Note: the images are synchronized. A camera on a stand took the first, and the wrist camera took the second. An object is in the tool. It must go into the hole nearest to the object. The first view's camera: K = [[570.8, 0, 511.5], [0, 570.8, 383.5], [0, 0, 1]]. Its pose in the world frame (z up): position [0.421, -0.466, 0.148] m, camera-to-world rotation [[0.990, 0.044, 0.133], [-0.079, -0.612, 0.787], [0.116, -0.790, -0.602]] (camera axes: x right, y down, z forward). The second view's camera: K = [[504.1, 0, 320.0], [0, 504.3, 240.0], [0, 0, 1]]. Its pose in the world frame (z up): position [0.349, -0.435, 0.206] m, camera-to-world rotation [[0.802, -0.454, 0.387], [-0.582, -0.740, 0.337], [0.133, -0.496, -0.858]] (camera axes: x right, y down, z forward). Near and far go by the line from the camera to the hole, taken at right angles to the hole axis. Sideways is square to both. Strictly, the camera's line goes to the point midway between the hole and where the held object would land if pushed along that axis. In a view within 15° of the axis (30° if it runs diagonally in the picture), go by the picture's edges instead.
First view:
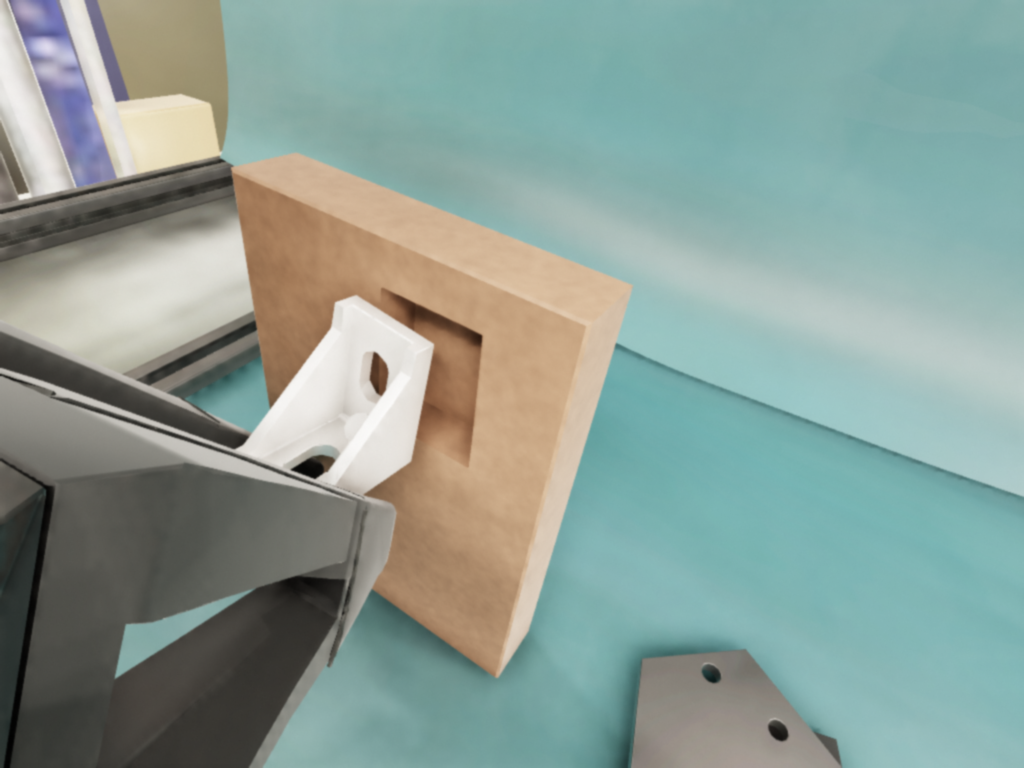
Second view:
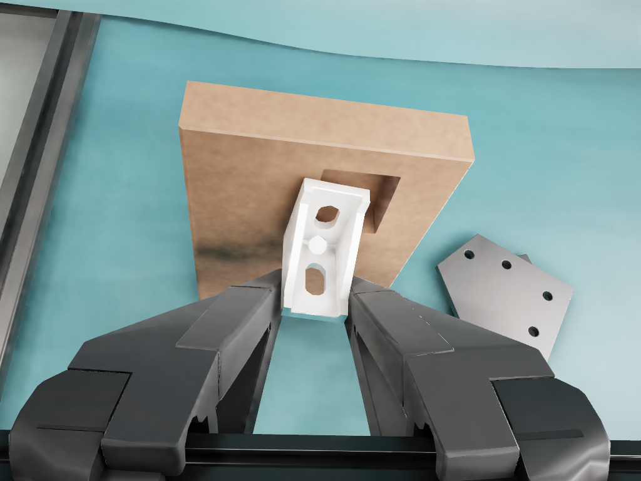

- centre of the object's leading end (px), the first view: (383, 381)
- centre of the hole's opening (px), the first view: (425, 381)
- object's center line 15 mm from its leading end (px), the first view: (320, 414)
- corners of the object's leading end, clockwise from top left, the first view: (352, 292), (437, 345), (411, 461), (338, 410)
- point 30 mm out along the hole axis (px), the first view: (296, 476)
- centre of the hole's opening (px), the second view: (350, 204)
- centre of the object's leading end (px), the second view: (324, 214)
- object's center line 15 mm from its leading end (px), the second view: (324, 256)
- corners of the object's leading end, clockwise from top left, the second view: (302, 177), (371, 189), (344, 245), (283, 236)
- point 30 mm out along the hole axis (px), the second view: (353, 297)
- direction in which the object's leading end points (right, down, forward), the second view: [0.01, -0.81, 0.59]
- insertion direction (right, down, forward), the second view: [0.01, -0.87, 0.50]
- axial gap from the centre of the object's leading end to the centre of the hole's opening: 3.1 mm
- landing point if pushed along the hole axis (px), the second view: (324, 205)
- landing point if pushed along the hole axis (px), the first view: (394, 373)
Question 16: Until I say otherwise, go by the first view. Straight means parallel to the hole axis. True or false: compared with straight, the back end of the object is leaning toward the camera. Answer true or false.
true
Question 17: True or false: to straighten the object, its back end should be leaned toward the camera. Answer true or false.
false
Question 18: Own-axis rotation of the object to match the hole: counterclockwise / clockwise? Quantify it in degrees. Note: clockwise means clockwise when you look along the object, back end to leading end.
counterclockwise, 5°
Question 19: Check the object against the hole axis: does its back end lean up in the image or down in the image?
up
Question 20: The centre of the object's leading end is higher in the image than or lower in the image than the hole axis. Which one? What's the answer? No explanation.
higher
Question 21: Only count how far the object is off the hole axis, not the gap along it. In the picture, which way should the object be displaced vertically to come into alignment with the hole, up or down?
Down
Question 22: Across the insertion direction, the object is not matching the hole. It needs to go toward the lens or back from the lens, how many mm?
Toward the lens, 6.2 mm.
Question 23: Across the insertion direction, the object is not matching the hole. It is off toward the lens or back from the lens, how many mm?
Back from the lens, 6.2 mm.
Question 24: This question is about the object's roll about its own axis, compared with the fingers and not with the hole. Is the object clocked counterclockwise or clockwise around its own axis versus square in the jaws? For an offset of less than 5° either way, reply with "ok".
clockwise
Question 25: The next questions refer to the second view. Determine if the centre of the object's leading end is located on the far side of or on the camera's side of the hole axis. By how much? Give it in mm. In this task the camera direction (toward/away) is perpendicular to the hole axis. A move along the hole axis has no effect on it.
far side, 0.5 mm
